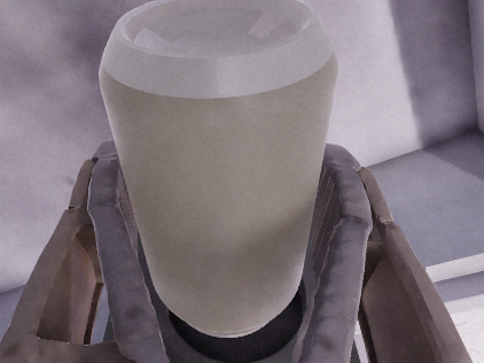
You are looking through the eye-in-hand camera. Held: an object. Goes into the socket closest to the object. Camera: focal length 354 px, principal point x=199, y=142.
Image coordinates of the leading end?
x=225, y=278
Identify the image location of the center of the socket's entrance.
x=233, y=285
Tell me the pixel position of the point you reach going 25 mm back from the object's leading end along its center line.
x=224, y=245
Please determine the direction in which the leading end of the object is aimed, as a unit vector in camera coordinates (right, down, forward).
[0.07, 0.80, 0.60]
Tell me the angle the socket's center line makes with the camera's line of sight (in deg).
29
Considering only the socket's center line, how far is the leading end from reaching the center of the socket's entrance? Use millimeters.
12.8 mm
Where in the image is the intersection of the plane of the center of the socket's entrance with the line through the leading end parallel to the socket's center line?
x=226, y=292
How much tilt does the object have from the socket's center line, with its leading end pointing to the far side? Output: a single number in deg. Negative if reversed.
-2
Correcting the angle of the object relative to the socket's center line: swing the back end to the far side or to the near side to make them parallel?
Near side
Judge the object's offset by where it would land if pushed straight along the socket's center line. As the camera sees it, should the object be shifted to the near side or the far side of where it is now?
the far side
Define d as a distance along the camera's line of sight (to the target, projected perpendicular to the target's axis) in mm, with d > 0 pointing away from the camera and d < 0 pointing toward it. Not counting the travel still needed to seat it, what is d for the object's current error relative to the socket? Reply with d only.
-3.4
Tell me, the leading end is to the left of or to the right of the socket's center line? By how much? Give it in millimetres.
3.8 mm left
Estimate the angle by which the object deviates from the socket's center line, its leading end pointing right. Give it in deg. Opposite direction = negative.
0
